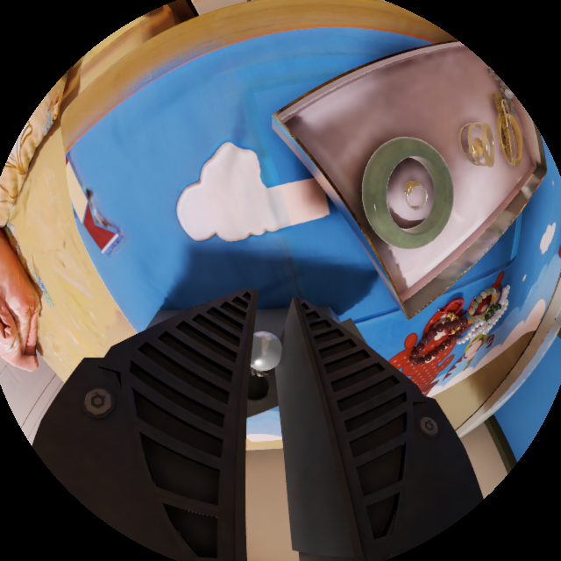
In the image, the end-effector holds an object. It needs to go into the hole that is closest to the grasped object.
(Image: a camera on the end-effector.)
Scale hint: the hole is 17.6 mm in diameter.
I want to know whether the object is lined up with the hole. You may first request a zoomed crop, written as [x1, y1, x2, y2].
[200, 320, 300, 420]
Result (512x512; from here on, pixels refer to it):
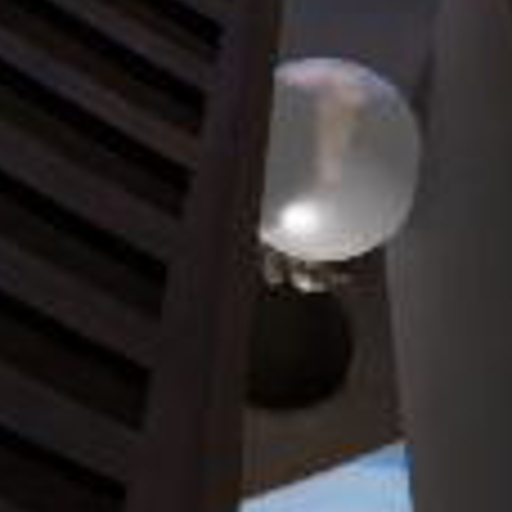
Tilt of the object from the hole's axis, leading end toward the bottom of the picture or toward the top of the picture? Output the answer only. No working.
Down
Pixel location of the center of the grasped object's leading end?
(296, 278)
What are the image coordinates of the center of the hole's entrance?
(278, 324)
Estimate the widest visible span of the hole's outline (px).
181 px
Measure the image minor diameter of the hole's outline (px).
170 px
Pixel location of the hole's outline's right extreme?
(368, 329)
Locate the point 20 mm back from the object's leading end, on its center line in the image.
(333, 111)
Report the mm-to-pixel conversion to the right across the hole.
10.4
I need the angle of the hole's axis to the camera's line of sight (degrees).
10°
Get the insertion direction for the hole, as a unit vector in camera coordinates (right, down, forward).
[-0.16, 0.62, 0.77]
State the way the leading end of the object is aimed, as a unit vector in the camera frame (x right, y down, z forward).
[-0.19, 0.84, 0.50]
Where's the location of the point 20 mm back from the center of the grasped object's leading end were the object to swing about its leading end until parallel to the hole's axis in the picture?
(317, 207)
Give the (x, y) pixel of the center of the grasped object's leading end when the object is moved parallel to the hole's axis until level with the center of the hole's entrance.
(282, 327)
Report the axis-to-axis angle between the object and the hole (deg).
20°
